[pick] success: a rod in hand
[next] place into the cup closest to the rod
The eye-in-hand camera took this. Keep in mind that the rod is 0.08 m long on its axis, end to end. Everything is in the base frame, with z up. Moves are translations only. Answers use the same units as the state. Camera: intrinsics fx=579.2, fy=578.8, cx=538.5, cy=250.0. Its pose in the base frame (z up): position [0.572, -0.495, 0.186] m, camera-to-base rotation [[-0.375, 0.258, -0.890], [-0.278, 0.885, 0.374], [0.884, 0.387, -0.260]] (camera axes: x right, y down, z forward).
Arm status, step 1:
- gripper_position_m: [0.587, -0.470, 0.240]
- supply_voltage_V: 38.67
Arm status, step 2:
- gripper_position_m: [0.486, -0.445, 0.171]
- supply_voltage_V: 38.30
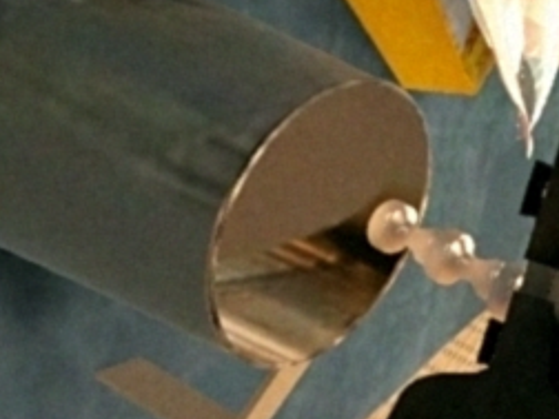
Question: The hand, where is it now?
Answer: [0.486, -0.445, 0.171]
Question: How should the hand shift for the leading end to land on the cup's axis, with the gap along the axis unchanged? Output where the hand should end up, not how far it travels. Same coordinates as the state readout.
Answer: [0.492, -0.442, 0.171]
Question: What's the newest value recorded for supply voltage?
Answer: 38.30 V
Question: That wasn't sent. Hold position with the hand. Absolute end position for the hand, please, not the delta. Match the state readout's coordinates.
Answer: [0.486, -0.445, 0.171]
